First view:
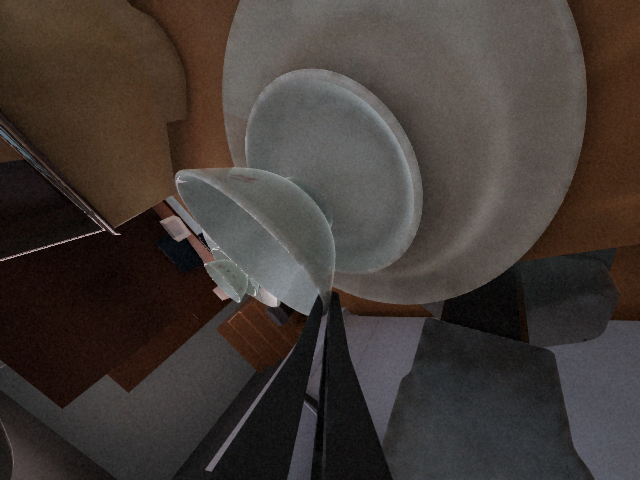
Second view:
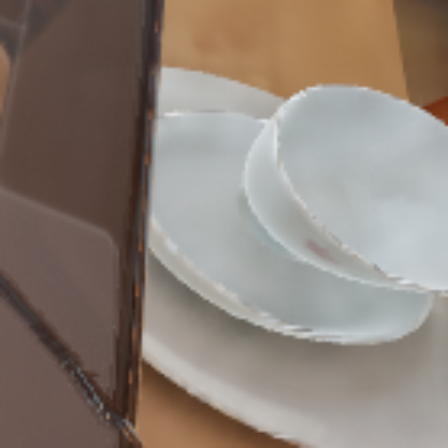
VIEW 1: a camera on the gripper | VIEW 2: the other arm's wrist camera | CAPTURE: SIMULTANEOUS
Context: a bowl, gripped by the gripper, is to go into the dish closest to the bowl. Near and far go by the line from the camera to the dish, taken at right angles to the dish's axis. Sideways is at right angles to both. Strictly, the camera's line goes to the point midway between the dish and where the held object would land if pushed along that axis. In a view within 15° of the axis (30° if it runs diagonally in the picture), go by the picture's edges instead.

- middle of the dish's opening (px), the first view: [313, 201]
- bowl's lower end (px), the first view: [305, 206]
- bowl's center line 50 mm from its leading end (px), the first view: [258, 249]
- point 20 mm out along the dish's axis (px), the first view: [296, 213]
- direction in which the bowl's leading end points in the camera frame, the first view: [0.58, -0.65, 0.50]
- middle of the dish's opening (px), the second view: [276, 214]
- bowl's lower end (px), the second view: [283, 218]
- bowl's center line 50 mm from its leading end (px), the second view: [379, 188]
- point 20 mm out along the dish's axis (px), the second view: [308, 198]
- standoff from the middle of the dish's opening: 4.7 mm
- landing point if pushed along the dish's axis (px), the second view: [276, 222]
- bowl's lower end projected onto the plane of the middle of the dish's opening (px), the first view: [309, 204]
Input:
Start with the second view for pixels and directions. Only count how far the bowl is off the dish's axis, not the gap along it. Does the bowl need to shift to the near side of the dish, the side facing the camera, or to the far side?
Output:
far
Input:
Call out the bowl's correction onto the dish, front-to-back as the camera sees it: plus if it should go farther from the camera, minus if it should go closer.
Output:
+4.9 mm
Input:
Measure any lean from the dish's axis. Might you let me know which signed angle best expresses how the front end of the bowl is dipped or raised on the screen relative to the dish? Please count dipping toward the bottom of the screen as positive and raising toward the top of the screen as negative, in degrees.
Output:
-7°
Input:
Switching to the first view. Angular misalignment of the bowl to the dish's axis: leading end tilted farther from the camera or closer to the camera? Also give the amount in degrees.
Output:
closer, 6 deg
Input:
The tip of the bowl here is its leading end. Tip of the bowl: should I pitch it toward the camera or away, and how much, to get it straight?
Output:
Away, 6°
